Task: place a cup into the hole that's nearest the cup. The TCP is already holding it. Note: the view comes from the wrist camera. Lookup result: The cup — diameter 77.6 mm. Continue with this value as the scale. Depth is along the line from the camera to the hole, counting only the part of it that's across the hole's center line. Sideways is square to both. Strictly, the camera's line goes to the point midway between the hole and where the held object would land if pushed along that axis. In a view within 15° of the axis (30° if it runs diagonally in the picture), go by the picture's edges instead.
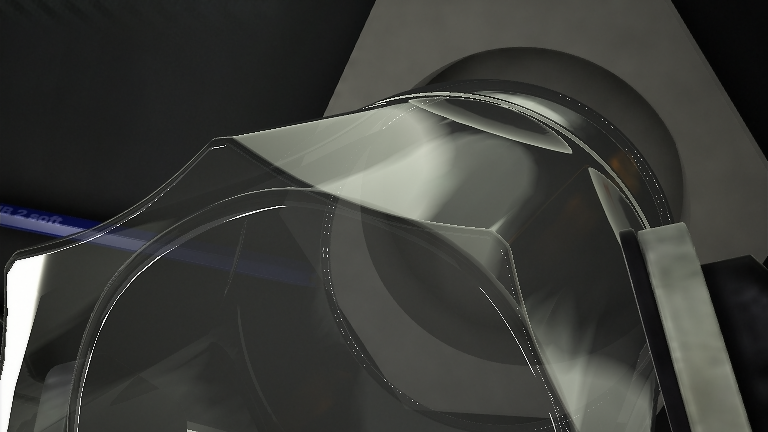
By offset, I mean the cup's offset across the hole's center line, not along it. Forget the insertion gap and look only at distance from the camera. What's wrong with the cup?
Too far from the camera.

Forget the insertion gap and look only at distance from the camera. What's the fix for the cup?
Move it toward the camera.

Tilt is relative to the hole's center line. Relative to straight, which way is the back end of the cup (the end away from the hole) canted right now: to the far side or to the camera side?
Camera side

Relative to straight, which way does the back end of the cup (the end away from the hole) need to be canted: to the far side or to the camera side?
Far side

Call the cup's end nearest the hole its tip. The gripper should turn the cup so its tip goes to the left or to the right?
So the tip goes to the left.

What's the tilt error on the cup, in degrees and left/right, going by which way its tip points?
4° right

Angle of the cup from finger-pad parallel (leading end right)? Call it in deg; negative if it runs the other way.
1

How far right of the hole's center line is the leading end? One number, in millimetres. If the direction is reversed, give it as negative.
-0.9
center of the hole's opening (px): (517,213)
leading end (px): (489,261)
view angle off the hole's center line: 15 deg
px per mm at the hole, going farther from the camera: 3.9
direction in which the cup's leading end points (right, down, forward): [0.28, -0.12, 0.95]

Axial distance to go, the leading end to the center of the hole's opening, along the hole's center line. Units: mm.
Hard to tell when looking along the axis: probably 13 to 35 mm. A look from the side would help.
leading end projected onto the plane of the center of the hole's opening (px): (507,225)
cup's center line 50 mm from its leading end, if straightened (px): (446,350)
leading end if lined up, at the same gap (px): (501,247)
